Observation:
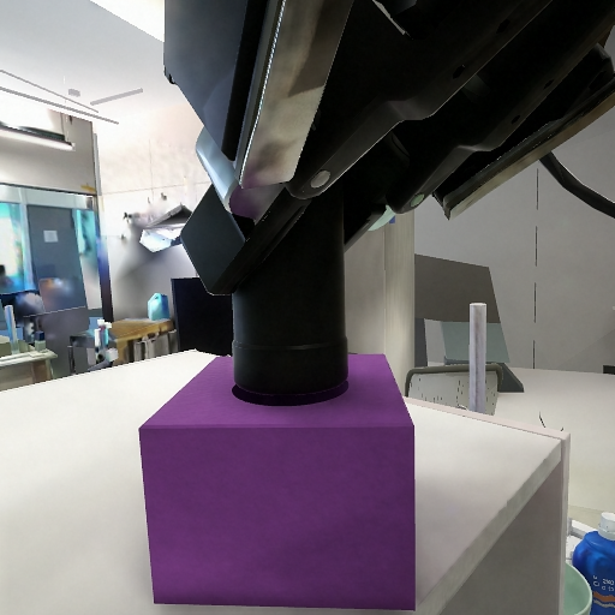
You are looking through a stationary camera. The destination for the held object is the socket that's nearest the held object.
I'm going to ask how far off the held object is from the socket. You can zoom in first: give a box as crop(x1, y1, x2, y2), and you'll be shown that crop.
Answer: crop(140, 160, 450, 470)
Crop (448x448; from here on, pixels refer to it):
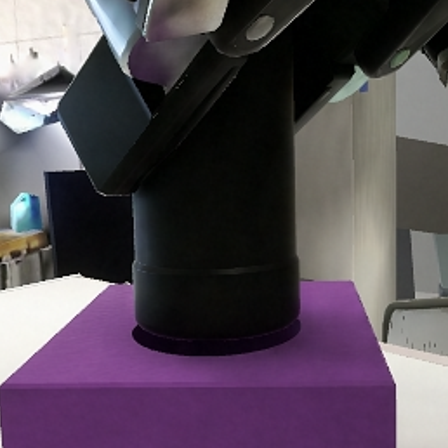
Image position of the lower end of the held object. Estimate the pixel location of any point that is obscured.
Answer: (218, 321)
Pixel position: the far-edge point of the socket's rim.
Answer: (216, 303)
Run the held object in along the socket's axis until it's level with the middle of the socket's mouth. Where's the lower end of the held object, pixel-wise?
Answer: (218, 327)
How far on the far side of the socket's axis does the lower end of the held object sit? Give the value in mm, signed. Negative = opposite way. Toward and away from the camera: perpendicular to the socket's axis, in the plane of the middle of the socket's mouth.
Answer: -0.2
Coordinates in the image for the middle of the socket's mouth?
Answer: (217, 326)
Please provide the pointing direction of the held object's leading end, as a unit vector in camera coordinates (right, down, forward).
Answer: [0.03, 1.00, 0.08]
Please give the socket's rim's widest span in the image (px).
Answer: 170 px
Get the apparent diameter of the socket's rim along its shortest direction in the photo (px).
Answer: 52 px
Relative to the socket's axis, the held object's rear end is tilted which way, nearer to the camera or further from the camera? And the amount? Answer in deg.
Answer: further, 3.3 degrees
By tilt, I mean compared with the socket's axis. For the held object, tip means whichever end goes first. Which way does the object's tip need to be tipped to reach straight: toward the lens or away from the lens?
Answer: Away from the lens, by 3.3°.
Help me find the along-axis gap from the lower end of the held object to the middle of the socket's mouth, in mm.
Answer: 1.0 mm
